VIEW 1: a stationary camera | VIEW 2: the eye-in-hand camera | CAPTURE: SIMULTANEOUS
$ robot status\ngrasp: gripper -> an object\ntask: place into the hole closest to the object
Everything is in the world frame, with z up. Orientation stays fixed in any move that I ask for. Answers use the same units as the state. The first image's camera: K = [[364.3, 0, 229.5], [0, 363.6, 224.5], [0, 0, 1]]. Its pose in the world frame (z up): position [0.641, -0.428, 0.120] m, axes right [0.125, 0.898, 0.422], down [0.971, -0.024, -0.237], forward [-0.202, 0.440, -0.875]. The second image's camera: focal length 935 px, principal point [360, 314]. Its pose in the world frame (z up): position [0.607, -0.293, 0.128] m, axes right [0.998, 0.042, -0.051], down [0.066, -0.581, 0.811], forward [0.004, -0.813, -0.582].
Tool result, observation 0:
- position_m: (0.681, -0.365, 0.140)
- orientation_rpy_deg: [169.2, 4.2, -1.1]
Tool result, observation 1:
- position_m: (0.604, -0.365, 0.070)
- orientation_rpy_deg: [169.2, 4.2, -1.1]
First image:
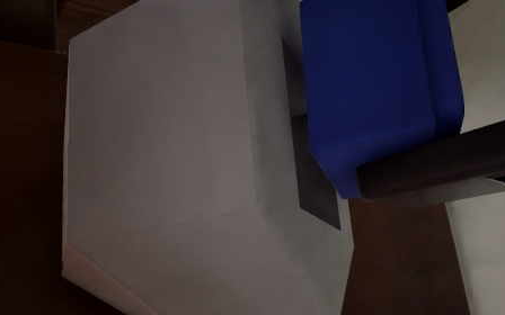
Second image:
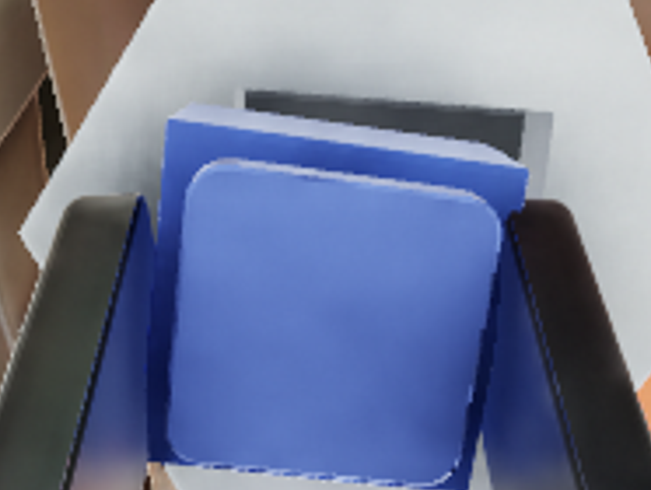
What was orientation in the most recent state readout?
[169.2, 4.2, -1.1]
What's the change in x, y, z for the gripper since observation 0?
(-0.077, 0.000, -0.070)
